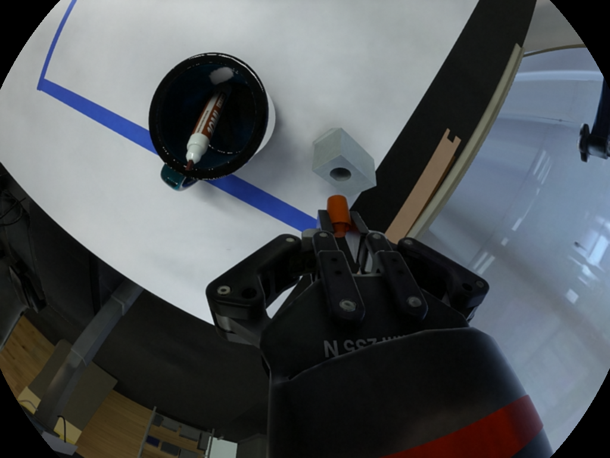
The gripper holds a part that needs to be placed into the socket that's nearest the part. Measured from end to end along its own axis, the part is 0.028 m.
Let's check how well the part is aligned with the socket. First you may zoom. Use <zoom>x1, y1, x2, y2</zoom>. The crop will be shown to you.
<zoom>280, 140, 400, 260</zoom>
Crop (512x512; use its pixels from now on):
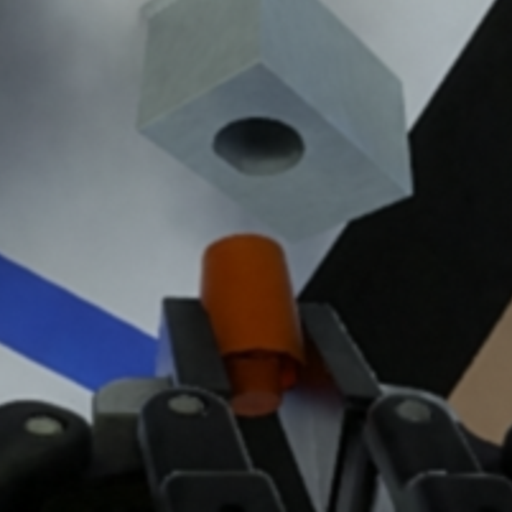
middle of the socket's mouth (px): (258, 147)
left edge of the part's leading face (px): (200, 259)
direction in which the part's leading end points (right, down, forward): [0.00, -0.89, 0.45]
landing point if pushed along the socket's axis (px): (248, 115)

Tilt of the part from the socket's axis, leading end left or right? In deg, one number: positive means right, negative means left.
-6

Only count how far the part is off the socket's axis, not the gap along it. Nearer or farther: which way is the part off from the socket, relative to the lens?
Nearer

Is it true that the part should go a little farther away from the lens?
Yes
